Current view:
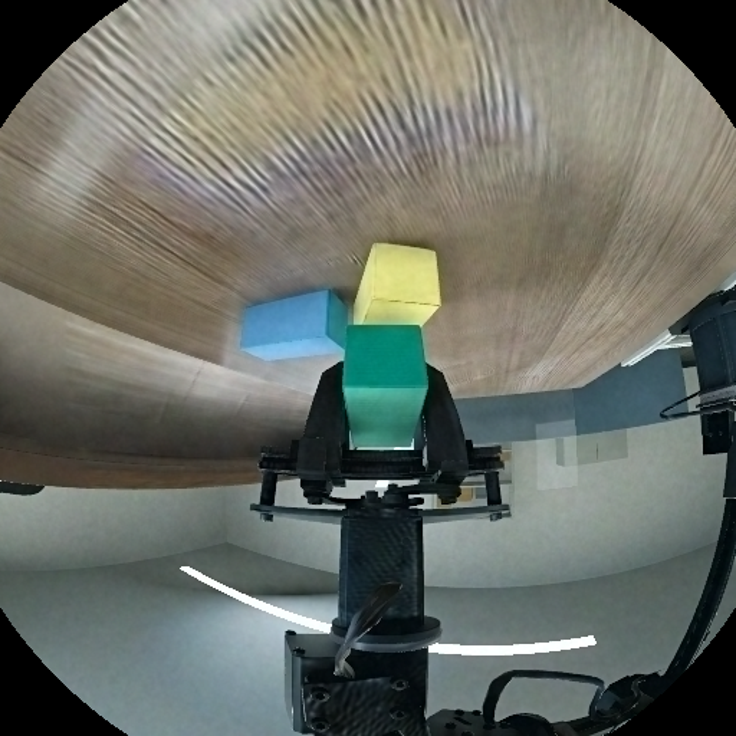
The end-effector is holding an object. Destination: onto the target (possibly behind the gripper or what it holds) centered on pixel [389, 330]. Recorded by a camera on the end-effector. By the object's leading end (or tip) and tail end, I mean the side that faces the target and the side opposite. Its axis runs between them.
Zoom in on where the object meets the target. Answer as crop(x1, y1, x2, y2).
crop(300, 250, 500, 450)
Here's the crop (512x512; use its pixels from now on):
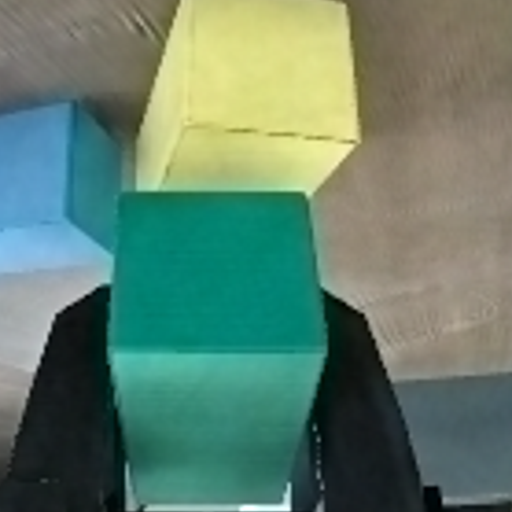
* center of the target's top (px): [228, 205]
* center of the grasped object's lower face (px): [210, 301]
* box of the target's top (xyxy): [131, 123, 364, 258]
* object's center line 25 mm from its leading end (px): [211, 425]
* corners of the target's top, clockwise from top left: [182, 123], [364, 142], [258, 258], [131, 251]
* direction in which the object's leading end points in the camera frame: [0.02, -0.82, 0.57]
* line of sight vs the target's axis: 68°
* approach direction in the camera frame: [0.00, -0.97, 0.25]
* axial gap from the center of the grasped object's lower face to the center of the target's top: 17.9 mm
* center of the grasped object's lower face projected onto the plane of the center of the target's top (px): [209, 209]
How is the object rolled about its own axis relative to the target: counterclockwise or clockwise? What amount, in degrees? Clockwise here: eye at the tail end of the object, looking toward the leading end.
counterclockwise, 11°
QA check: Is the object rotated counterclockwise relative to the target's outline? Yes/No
Yes
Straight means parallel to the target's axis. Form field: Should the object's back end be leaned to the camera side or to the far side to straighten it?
The back end should be leaned 20° to the far side.
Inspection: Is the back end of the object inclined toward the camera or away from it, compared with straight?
The back end is inclined 20° toward the camera.
